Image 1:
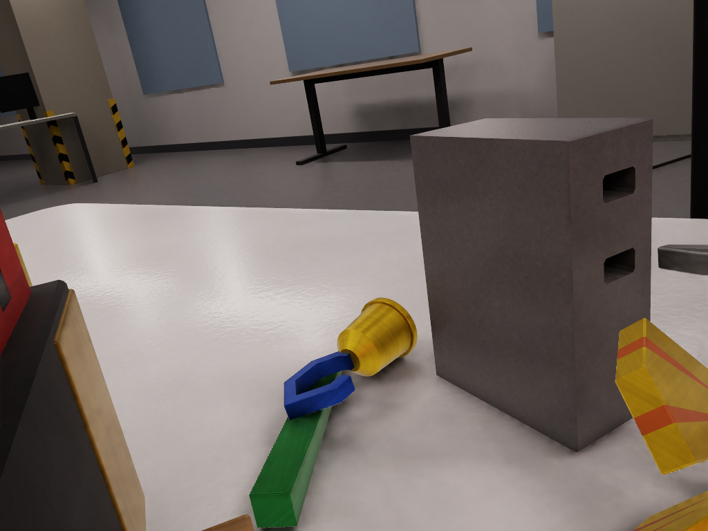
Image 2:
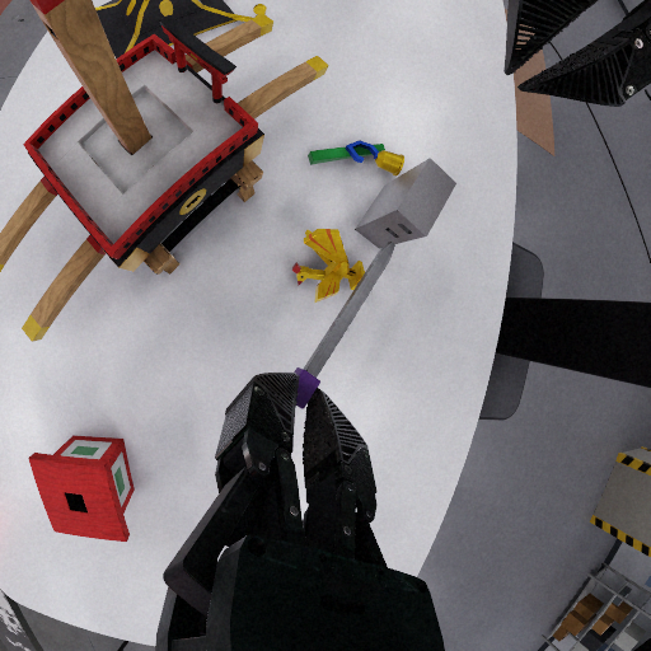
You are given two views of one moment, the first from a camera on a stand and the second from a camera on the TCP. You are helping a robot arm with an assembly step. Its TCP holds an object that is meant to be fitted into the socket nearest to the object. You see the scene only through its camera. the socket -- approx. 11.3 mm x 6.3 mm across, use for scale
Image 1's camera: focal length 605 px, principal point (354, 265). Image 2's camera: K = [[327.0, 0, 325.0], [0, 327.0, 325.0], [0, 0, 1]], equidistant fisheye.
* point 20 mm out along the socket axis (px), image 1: (705, 285)
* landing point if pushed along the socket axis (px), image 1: (628, 249)
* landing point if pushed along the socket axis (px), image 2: (397, 235)
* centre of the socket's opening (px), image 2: (392, 232)
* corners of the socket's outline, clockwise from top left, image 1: (603, 259), (635, 246), (634, 271), (604, 285)
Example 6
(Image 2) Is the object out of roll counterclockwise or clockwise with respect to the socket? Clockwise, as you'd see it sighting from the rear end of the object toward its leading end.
clockwise
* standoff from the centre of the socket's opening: 8.2 mm
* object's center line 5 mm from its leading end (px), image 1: (682, 257)
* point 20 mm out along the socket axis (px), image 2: (379, 253)
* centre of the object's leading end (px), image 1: (661, 256)
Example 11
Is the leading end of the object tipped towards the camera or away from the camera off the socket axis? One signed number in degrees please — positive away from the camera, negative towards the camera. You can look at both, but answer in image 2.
9
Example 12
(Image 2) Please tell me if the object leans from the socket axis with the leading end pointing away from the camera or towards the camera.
away
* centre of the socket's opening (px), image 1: (619, 265)
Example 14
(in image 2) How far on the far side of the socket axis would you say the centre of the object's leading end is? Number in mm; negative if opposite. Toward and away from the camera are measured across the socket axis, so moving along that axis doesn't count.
-1.7
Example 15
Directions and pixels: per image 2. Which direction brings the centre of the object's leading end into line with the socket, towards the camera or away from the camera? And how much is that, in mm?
1.7 mm away
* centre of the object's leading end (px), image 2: (392, 243)
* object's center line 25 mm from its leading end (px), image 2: (376, 268)
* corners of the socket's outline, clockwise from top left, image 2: (384, 229), (388, 227), (399, 236), (395, 238)
